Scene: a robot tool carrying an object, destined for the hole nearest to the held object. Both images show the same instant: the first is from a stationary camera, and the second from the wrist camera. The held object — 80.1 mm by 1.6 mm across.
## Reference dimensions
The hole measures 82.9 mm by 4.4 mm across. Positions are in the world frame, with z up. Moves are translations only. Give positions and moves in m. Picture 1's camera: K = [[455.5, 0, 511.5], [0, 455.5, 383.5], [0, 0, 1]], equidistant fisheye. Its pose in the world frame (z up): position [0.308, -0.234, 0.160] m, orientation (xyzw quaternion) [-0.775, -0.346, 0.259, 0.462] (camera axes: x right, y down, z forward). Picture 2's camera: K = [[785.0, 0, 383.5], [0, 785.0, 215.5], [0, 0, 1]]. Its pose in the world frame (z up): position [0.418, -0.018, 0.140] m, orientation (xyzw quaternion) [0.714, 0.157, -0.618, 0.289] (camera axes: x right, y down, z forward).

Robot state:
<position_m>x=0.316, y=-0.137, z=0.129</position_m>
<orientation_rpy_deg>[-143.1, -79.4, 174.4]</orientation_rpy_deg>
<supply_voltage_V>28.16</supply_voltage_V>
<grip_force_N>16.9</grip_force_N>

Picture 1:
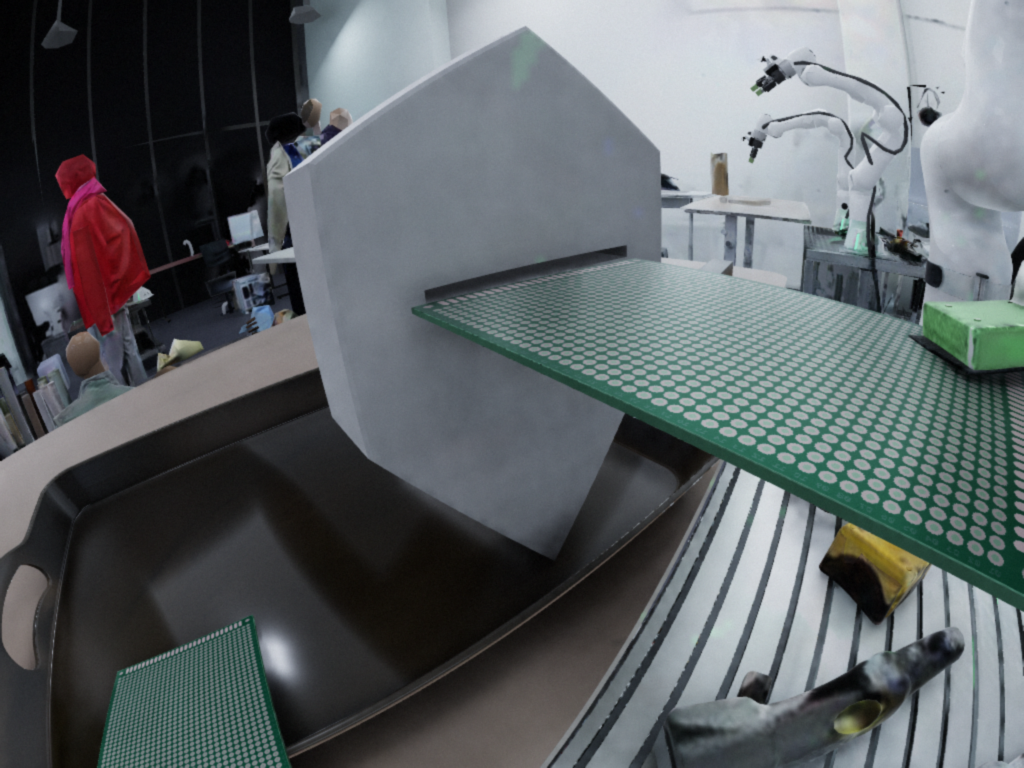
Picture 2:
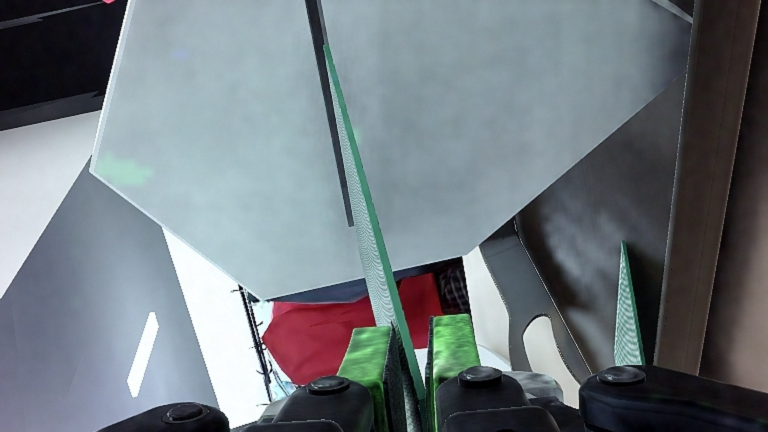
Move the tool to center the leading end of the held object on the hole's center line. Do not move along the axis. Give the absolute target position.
x=0.316, y=-0.128, z=0.129
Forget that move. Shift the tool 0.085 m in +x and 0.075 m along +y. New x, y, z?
x=0.401, y=-0.062, z=0.129
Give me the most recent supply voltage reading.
28.16 V
